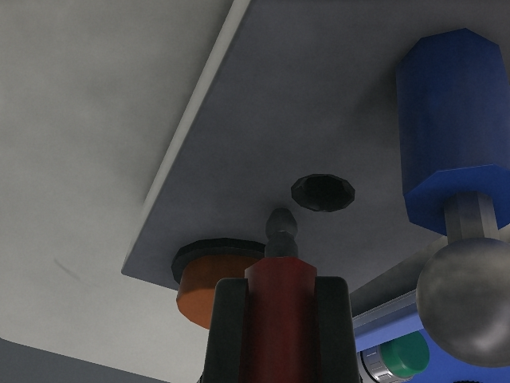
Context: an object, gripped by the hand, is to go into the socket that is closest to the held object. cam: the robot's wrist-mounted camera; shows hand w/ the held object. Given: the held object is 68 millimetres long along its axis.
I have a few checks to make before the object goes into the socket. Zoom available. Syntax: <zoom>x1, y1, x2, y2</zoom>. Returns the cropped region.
<zoom>170, 100, 380, 310</zoom>
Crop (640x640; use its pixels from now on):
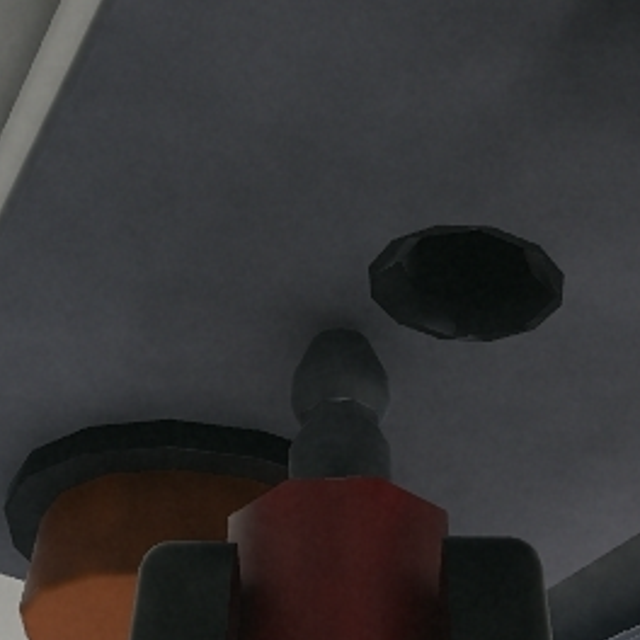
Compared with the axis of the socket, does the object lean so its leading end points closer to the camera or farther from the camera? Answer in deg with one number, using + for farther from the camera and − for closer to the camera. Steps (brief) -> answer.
If it were straight, the object would be seen about 56° from end-on
It's seen about 52° from end-on
Its tail end leans 56 - 52 = 4° closer to the camera, so its leading end points farther from the camera
Answer: 4
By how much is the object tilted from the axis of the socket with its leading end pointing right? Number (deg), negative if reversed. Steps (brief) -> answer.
Leading end at [340, 344]
20 mm back along its center line: [340, 557]
If it were straight, that would be at [312, 564]
The difference has a component of 27.1 px right
At about 13.45 px/mm, that's 27.1 / 13.45 = 2.0 mm
Its tail end leans asin(2.0 / 20) = 6° that way, so its leading end points left
Answer: -6
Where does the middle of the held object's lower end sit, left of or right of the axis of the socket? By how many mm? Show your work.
Leading end at [340, 344], socket at [465, 286]
Gap along the axis ≈ 1.1 mm
Pushed straight in, it lands at [341, 333]
Its miss has a component of 118.8 px left
Scale that way ≈ 12.43 px/mm
Offset = 118.8 / 12.43 = 9.6 mm
Answer: 9.6 mm left
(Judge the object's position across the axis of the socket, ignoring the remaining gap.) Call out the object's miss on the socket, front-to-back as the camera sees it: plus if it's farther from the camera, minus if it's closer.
+8.2 mm
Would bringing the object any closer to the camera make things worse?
No
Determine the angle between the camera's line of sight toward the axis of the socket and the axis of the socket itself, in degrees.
53
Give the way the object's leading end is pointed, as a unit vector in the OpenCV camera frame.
[0.04, -0.76, 0.65]
